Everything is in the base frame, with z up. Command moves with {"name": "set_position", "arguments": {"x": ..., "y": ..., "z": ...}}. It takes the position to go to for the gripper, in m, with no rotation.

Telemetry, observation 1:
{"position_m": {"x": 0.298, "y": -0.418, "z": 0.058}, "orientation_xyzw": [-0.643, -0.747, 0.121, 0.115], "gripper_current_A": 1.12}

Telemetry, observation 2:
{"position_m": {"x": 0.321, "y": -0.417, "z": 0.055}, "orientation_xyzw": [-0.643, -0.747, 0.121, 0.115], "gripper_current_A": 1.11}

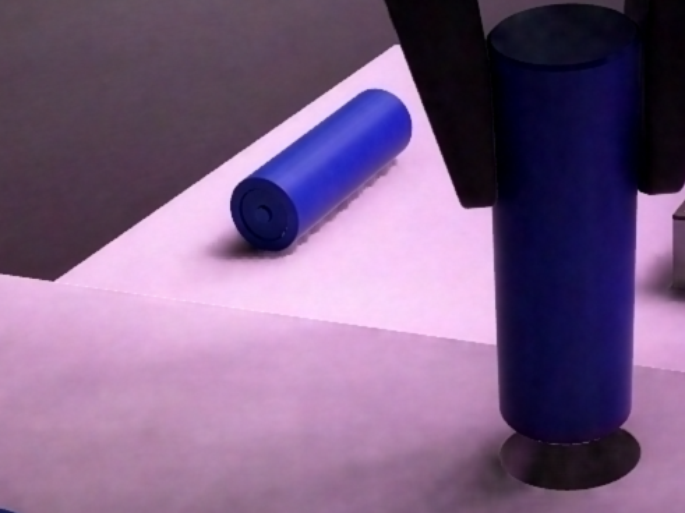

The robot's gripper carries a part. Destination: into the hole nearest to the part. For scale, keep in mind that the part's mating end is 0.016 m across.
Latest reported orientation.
[-0.643, -0.747, 0.121, 0.115]
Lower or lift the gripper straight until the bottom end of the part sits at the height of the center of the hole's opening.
{"name": "set_position", "arguments": {"x": 0.321, "y": -0.417, "z": 0.050}}
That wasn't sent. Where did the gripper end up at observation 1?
{"x": 0.298, "y": -0.418, "z": 0.058}
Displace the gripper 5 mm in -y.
{"name": "set_position", "arguments": {"x": 0.321, "y": -0.422, "z": 0.055}}
